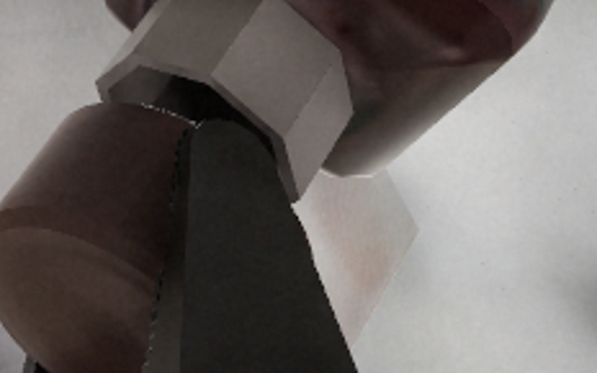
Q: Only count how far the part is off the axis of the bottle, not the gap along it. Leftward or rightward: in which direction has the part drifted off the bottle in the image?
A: Rightward
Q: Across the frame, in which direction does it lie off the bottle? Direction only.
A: right
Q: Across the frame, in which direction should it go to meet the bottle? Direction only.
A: left
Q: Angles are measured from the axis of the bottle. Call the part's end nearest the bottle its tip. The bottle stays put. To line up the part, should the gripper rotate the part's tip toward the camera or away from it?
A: Rotate the tip 6° toward the camera.
